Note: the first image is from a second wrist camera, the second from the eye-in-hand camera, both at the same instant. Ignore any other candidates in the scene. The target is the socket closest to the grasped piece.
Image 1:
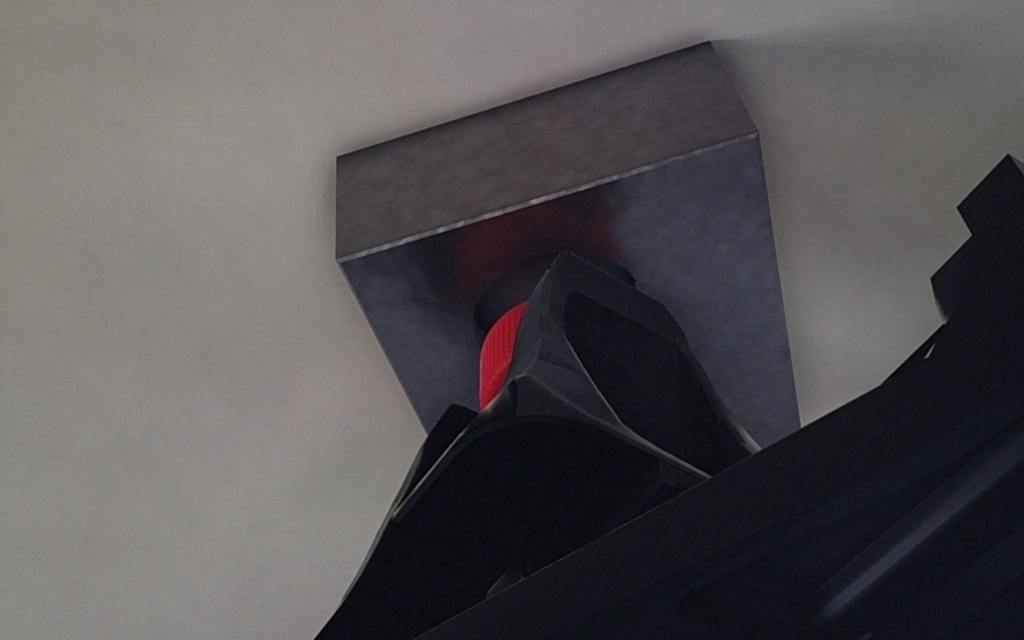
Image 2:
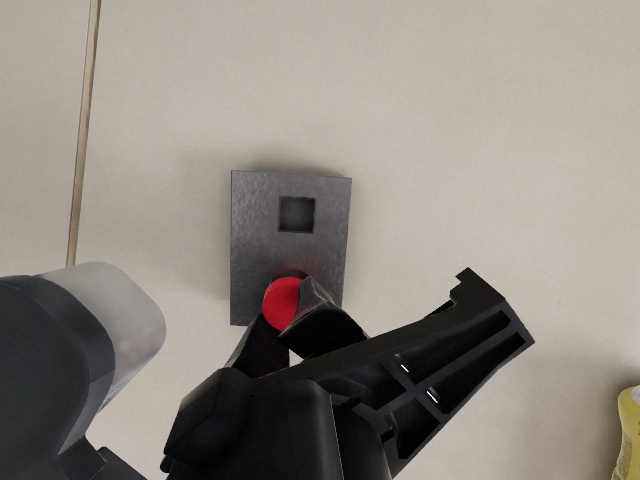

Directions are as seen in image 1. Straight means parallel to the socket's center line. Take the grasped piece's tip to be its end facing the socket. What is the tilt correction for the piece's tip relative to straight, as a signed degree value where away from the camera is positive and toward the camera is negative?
-5°
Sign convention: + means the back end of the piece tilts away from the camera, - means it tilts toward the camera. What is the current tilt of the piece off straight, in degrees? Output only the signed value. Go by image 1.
-5
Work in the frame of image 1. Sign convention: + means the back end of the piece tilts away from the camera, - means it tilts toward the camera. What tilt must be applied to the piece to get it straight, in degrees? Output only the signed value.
+5
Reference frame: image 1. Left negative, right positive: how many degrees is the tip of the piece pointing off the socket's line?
6°
